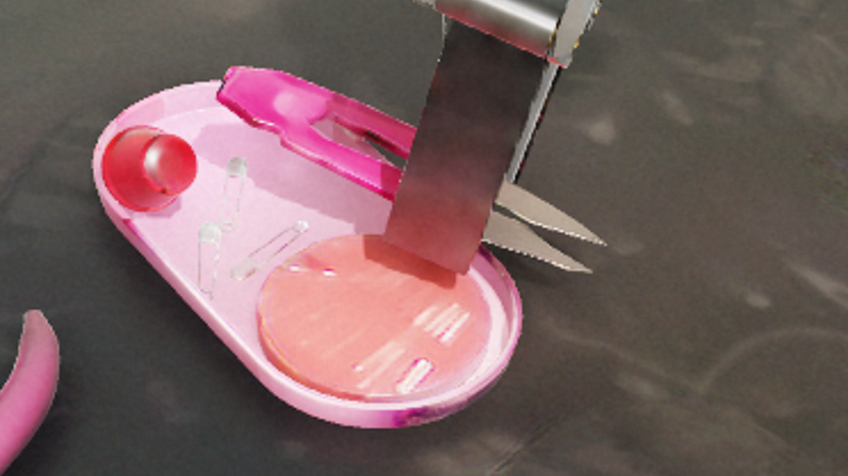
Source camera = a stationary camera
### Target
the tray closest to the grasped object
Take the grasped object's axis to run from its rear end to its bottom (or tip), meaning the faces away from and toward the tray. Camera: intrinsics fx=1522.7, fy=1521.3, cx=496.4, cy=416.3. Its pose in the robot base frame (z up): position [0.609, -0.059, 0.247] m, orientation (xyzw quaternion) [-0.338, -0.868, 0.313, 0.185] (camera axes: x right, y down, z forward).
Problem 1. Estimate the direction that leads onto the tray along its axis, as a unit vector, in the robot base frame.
[0.00, 0.00, -1.00]
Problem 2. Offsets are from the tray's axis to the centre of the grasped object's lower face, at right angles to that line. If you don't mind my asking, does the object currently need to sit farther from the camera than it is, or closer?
closer
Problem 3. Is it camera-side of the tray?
No.
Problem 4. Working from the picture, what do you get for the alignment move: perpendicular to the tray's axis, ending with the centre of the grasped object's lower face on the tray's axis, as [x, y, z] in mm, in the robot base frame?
[24.0, -10.3, 0.0]
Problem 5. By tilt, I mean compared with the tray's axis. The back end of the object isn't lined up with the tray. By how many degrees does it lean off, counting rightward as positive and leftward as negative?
+10.8°
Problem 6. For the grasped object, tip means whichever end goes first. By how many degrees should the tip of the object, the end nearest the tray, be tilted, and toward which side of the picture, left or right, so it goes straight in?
10.8° to the right
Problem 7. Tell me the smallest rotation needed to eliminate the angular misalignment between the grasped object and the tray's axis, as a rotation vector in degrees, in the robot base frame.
[12, 3, 0]
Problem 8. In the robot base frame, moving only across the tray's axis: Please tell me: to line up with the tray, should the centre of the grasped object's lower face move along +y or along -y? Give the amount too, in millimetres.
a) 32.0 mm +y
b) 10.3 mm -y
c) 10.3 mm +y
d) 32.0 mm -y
b
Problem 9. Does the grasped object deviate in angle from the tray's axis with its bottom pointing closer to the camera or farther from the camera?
farther
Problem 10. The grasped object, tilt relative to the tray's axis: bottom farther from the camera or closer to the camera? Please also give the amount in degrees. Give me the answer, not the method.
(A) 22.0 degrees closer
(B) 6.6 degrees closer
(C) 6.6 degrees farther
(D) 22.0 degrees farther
C
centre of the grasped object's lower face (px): (411, 172)
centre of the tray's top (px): (302, 228)
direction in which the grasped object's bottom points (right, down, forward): [-0.30, 0.56, 0.77]
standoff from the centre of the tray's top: 11.8 mm
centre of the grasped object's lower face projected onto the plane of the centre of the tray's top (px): (407, 211)
